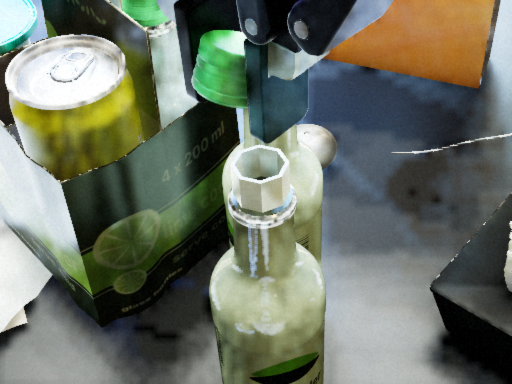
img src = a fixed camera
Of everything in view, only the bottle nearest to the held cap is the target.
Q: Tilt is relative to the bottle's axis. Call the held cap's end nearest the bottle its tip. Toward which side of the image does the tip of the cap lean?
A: Left
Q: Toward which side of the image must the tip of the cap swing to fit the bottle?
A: Right
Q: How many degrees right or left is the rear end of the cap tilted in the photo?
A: 16° right.
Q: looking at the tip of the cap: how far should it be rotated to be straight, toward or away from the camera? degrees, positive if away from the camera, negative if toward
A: +14°
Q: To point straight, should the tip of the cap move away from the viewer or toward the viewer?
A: away
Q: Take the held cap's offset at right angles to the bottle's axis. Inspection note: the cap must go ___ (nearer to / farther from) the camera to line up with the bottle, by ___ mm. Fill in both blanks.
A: Farther from, 1.3 mm
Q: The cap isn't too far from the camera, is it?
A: No, it isn't.
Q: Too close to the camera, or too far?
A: Too close.
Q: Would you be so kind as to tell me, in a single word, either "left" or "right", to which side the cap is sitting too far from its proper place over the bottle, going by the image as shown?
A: left
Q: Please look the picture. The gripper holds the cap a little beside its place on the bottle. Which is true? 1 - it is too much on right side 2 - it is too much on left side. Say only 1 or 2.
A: 2
